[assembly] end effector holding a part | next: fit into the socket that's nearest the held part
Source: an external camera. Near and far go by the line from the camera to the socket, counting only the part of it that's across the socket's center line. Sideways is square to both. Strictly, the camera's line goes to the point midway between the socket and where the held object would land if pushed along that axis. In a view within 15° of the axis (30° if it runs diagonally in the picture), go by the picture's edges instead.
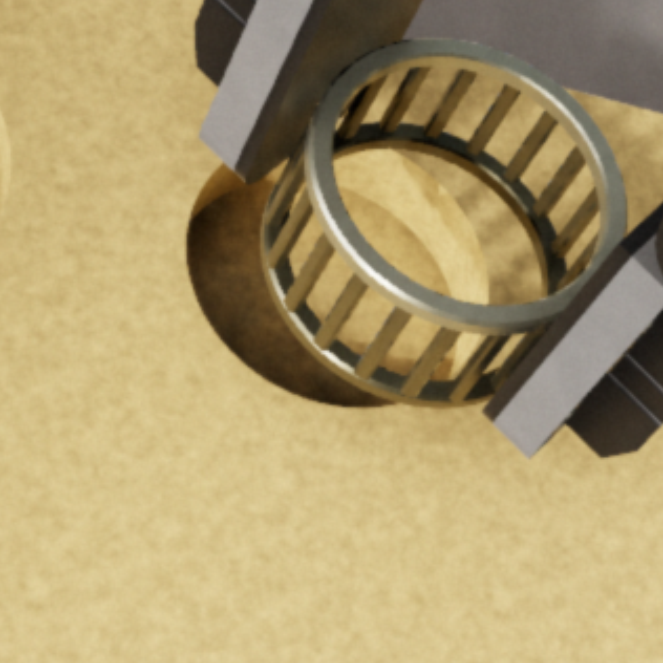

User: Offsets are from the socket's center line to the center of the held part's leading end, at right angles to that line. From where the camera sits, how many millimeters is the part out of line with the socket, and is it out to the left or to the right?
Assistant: 7 mm, to the right
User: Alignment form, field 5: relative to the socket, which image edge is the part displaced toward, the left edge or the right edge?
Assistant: Right edge
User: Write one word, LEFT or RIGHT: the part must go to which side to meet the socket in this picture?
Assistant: LEFT
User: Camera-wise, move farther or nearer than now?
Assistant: Farther
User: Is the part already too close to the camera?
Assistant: Yes
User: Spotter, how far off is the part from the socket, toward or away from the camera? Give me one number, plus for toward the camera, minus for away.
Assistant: +6 mm
